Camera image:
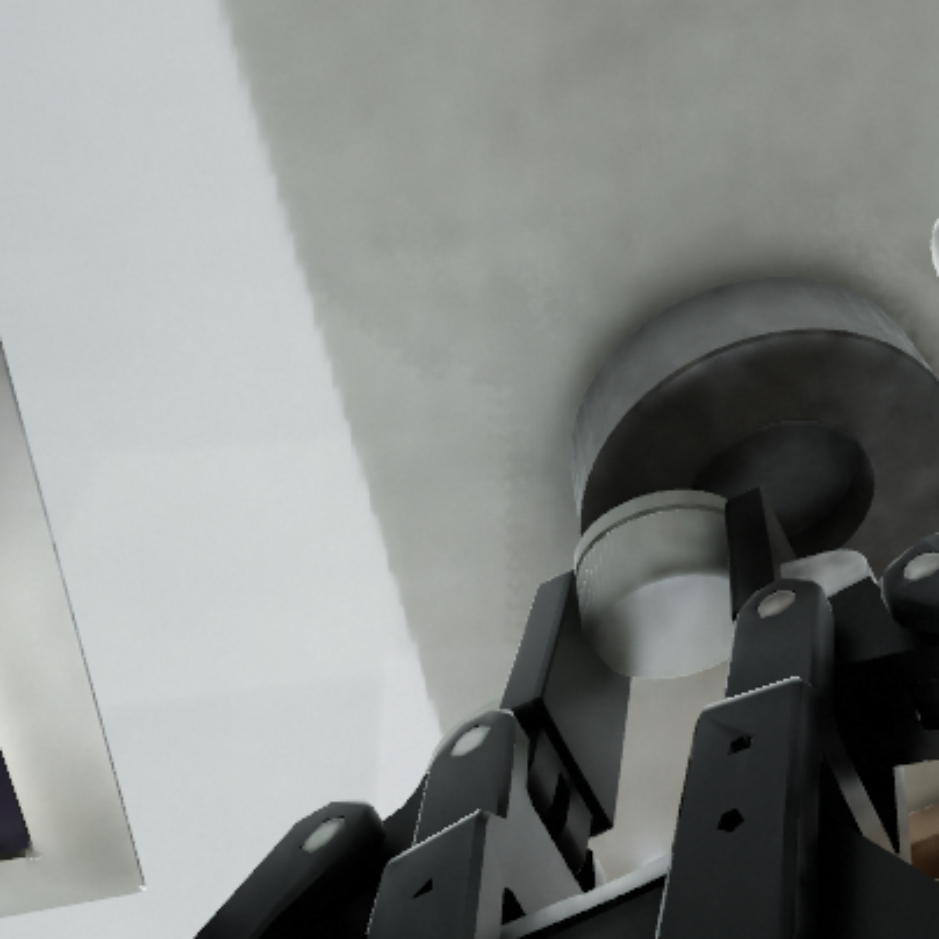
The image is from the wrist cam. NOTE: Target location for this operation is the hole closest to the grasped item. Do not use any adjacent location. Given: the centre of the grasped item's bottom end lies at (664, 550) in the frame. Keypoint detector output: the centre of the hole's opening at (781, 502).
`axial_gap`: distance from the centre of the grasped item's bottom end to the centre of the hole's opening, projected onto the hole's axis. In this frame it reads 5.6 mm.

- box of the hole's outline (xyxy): [683, 420, 874, 578]
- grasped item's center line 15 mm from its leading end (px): (679, 628)
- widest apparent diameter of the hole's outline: 198 px
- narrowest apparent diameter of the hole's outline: 147 px
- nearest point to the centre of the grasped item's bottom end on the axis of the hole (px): (789, 523)
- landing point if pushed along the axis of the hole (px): (659, 528)
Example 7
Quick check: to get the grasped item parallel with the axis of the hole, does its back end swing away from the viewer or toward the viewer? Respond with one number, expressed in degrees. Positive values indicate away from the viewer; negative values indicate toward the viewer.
-8.7
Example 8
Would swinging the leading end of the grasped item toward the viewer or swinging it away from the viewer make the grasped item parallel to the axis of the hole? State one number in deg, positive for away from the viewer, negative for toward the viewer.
8.7
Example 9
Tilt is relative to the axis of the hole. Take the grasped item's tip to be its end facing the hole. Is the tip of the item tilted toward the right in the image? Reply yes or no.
yes
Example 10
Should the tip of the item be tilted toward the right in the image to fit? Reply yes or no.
no
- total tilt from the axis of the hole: 9.5°
